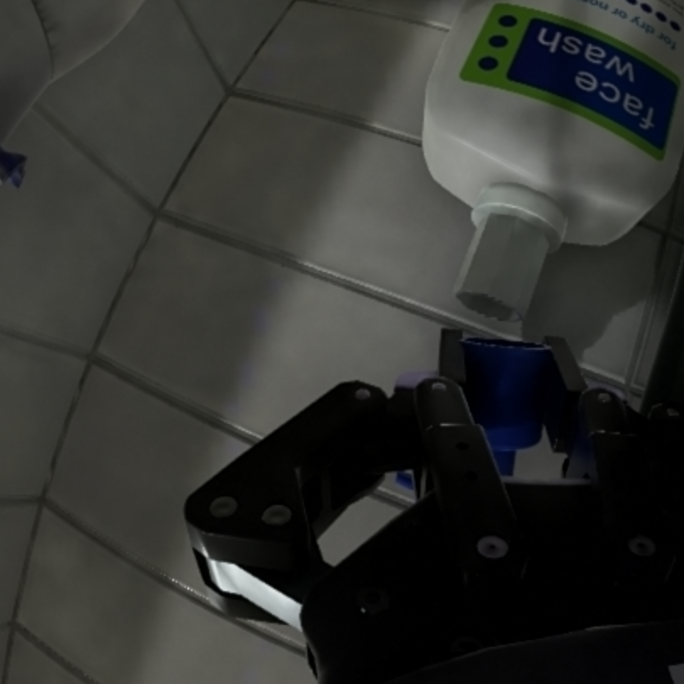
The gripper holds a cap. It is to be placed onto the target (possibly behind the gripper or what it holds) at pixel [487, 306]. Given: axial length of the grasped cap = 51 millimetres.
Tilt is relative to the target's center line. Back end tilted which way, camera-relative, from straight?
Away from the camera.
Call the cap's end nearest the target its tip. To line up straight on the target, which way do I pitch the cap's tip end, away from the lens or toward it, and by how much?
Away from the lens, 18°
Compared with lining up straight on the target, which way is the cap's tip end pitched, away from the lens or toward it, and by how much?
Toward the lens, 18°
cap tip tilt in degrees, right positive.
-15
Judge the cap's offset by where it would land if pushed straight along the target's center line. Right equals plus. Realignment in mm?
-9.2 mm
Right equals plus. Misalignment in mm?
9.2 mm
